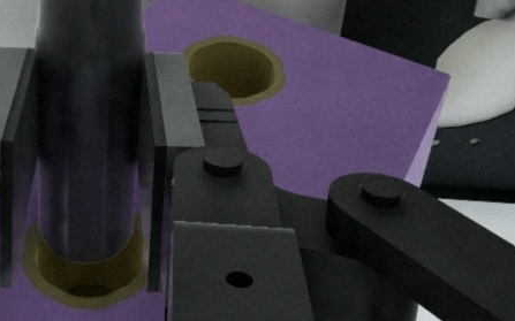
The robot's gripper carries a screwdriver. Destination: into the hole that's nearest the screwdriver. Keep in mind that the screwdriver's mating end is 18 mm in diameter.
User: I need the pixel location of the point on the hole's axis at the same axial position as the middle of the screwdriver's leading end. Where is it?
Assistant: (89, 247)
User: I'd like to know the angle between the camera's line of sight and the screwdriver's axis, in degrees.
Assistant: 40
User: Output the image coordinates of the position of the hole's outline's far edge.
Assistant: (90, 207)
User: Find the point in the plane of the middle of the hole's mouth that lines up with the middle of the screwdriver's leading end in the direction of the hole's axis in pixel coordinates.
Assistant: (86, 236)
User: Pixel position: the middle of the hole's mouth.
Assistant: (89, 250)
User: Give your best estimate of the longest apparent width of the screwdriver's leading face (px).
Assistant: 86
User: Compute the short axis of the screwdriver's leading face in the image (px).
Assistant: 68
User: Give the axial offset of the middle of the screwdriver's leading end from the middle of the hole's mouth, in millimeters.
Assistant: 0.8
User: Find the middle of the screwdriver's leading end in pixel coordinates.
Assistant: (86, 233)
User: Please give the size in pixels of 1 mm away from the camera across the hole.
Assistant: 4.3
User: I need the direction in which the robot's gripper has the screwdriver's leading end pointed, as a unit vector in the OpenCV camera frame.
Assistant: [-0.04, 0.84, 0.54]
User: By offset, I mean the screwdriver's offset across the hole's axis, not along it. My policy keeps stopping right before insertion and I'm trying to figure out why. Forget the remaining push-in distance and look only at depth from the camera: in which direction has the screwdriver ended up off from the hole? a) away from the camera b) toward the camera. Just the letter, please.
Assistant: a
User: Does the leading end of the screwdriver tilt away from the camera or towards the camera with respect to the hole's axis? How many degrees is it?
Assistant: 0°
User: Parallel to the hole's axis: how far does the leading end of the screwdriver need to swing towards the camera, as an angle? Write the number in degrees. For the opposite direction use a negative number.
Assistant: 0
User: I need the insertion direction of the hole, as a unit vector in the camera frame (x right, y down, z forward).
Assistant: [-0.03, 0.84, 0.54]
